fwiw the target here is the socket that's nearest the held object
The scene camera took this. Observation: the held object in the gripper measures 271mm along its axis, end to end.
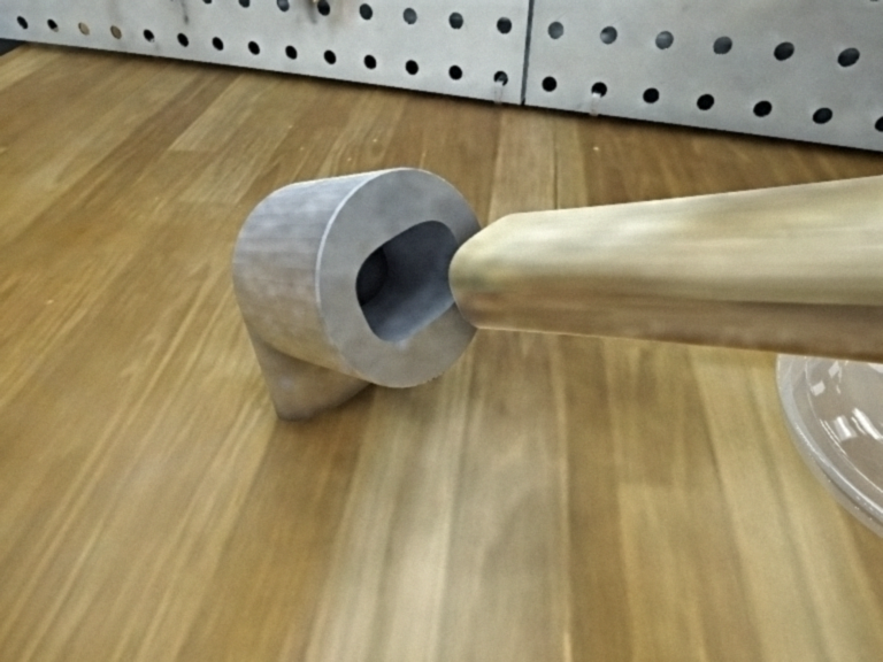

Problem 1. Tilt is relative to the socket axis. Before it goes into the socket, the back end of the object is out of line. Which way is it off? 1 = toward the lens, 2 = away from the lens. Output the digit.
1
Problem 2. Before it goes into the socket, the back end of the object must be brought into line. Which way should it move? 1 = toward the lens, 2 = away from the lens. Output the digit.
2
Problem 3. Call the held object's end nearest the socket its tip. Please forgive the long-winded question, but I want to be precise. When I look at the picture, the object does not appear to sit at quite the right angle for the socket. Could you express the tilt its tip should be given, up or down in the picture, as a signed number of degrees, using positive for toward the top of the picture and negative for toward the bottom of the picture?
+2.6°
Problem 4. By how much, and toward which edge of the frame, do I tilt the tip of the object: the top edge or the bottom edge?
2.6° toward the top edge
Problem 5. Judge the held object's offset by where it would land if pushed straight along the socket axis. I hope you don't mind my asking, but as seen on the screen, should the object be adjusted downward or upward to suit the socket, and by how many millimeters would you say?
Downward, 3.4 mm
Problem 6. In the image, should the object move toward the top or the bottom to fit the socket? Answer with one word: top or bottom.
bottom
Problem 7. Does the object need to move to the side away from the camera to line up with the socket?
No
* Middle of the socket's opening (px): (414, 280)
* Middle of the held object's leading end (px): (495, 270)
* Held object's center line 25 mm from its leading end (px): (592, 269)
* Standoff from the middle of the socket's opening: 8.7 mm
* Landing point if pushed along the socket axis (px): (467, 268)
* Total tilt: 4.4°
